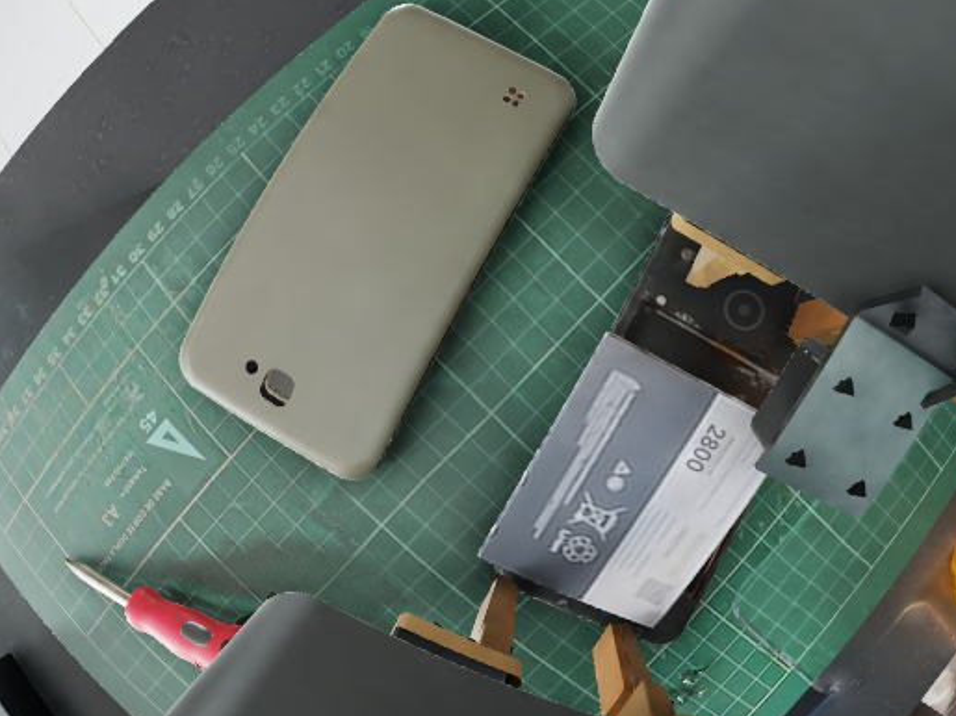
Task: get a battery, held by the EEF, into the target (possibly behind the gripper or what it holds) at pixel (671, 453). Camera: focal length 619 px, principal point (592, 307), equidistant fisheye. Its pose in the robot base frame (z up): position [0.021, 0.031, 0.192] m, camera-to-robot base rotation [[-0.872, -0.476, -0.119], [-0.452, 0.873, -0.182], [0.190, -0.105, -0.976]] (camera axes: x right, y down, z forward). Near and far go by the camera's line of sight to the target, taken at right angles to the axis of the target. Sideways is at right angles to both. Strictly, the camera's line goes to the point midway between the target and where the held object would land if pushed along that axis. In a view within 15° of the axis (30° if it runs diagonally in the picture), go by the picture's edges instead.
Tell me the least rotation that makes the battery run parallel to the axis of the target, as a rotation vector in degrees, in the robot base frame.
[20, -2, 0]
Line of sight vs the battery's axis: 28°
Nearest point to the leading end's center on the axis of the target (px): (691, 461)
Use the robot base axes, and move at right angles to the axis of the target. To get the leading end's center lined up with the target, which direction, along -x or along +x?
-x
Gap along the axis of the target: 18.1 mm
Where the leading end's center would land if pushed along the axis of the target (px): (617, 484)
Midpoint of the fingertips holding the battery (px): (557, 619)
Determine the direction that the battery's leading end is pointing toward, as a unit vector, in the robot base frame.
[-0.03, -0.34, -0.94]
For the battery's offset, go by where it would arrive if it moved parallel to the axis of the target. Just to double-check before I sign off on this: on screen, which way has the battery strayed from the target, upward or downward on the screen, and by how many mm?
Downward, 16.5 mm
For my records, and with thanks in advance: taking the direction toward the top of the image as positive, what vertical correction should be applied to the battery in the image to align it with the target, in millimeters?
+16.5 mm
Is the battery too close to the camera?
Yes.
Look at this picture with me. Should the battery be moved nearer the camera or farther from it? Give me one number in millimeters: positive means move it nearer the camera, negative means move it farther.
-10.8 mm
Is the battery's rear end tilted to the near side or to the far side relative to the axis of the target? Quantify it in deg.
Near side, 1°
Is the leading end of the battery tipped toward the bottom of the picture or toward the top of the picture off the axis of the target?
Up
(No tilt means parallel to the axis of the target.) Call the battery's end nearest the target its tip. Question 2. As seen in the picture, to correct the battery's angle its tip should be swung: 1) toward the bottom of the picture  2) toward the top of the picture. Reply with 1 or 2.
1
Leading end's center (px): (632, 495)
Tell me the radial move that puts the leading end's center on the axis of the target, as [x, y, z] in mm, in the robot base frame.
[-11.4, -16.1, 0.0]
